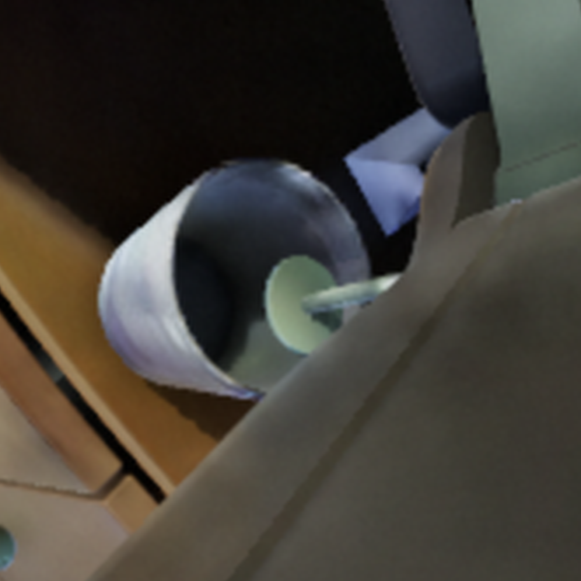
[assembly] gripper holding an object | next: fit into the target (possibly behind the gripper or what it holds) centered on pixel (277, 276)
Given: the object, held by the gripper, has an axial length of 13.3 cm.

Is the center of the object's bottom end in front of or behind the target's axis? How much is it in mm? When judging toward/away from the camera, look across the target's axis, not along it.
1.6 mm in front
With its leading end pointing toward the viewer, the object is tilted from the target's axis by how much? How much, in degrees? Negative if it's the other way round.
6
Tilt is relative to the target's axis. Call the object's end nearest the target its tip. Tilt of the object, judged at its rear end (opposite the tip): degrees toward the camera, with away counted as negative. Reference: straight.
-6°
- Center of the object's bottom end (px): [302, 305]
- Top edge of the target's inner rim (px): [248, 162]
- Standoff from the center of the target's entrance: 9.8 mm
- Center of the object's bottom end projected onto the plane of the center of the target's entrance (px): [282, 310]
